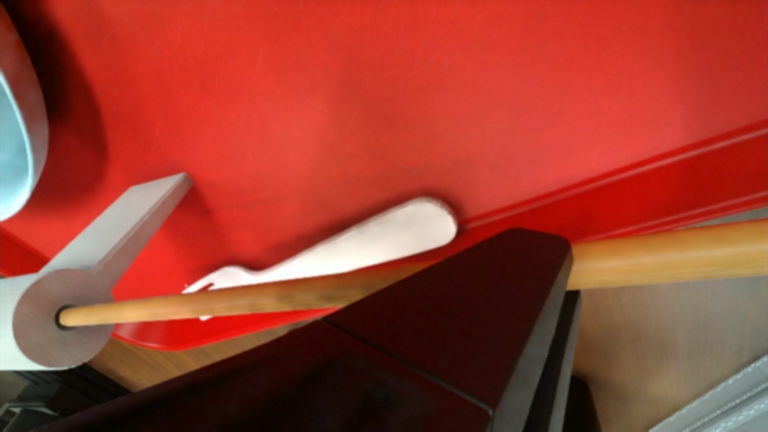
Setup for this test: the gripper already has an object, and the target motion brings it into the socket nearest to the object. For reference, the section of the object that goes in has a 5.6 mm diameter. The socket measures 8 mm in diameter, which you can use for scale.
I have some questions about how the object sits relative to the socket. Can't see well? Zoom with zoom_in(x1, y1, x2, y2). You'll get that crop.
zoom_in(10, 240, 140, 370)
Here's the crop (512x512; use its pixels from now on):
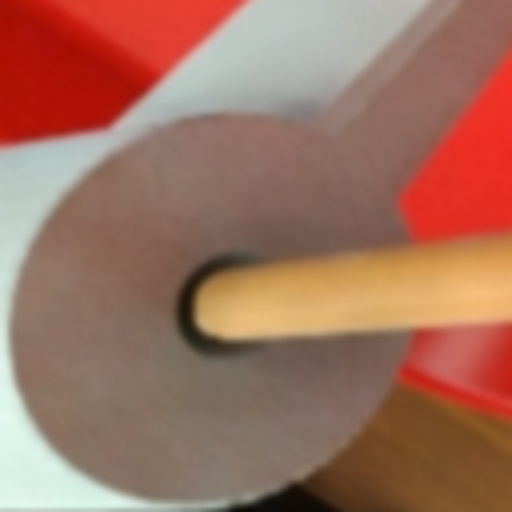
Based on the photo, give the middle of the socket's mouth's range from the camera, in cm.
16.3 cm
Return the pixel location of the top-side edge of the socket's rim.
(235, 251)
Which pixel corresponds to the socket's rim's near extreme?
(175, 310)
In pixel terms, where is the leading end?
(224, 304)
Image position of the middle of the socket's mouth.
(234, 305)
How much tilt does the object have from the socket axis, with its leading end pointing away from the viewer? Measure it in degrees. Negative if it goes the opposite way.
-1
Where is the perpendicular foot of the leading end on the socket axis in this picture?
(253, 303)
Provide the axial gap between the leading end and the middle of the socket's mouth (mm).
2.4 mm
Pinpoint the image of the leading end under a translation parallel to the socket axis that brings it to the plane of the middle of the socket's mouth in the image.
(205, 305)
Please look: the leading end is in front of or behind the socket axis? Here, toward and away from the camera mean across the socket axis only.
in front
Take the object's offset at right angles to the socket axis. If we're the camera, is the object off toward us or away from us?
toward us
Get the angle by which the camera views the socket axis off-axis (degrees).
29°
